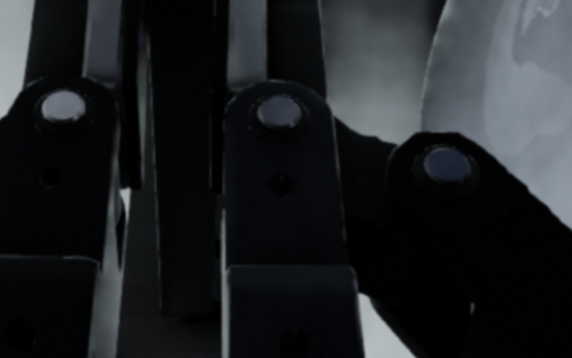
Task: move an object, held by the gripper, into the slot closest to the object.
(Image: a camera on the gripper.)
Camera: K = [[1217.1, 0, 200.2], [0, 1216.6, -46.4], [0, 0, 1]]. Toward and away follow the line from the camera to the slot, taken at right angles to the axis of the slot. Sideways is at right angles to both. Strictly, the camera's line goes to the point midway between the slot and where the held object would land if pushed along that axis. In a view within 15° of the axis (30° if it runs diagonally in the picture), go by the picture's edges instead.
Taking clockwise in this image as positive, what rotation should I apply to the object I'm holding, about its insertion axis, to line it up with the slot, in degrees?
+7.6°

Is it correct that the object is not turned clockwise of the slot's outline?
Yes

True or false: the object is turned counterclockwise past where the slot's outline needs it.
True

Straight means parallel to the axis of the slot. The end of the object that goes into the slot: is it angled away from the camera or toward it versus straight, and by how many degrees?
Away from the camera, 6.0°

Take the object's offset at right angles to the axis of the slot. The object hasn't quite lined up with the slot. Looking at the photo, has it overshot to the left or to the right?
It has overshot to the left.

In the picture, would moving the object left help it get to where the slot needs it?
No

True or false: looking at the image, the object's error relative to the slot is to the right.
False

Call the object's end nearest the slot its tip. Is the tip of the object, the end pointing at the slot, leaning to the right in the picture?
No

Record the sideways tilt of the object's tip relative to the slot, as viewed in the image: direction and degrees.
Left, 13.8°

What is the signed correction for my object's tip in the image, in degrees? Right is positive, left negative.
13.8°
